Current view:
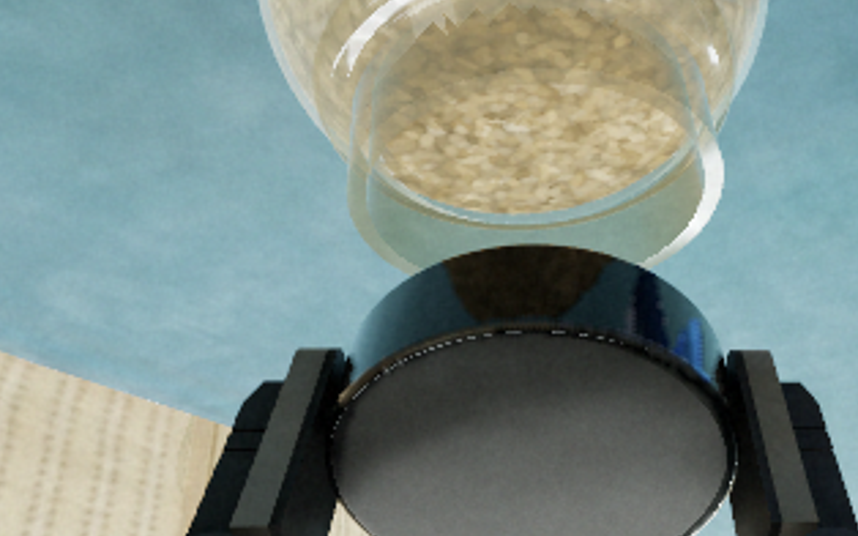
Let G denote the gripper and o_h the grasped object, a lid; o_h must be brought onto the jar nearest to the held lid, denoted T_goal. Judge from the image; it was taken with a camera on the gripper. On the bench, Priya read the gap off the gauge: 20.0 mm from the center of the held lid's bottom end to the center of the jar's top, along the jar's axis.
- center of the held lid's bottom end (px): (539, 388)
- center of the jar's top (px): (540, 202)
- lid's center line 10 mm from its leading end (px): (537, 433)
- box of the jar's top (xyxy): [349, 69, 723, 298]
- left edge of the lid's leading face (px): (350, 395)
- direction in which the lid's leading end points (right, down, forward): [-0.04, -0.60, 0.80]
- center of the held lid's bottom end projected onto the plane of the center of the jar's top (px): (531, 292)

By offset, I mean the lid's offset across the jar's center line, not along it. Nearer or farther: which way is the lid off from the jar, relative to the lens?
Farther

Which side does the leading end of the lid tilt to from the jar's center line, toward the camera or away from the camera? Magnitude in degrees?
17.8° away

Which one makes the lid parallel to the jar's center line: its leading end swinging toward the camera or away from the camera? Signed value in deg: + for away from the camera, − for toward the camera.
-17.8

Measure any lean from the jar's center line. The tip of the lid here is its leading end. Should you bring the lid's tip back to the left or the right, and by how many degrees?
The left, 4.7°

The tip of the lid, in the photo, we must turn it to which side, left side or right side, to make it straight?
left

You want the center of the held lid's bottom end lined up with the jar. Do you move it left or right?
right

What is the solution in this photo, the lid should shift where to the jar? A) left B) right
B
